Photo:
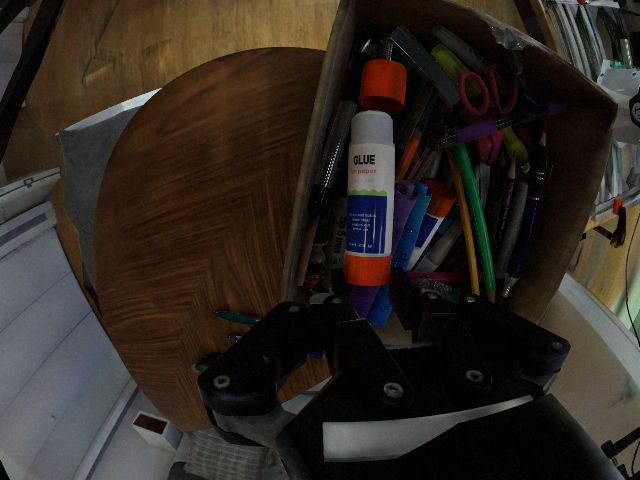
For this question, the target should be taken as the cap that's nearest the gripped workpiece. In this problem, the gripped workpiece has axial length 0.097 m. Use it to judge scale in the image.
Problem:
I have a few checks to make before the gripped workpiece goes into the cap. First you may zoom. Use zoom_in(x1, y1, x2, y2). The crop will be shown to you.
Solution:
zoom_in(250, 60, 440, 250)
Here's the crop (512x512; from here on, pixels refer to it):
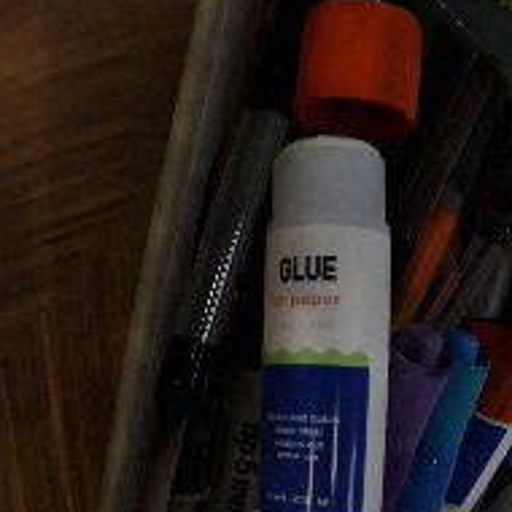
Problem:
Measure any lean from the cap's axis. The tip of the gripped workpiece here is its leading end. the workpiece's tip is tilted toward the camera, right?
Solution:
no
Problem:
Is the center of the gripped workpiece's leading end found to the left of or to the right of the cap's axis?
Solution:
left
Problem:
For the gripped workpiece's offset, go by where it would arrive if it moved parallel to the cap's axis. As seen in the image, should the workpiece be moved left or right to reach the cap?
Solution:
Right
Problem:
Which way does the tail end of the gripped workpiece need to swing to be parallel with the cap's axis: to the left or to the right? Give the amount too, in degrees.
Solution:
left, 6°
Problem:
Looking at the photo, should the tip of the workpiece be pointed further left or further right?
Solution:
It should be pointed further right.
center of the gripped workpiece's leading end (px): [329, 151]
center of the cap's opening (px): [354, 119]
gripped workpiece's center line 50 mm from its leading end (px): [328, 377]
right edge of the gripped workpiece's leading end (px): [380, 153]
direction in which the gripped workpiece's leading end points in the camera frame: [0.02, -1.00, -0.08]
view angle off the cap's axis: 68°
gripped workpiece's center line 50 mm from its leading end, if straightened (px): [303, 376]
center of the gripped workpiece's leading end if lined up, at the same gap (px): [350, 158]
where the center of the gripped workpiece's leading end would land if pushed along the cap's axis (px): [332, 112]
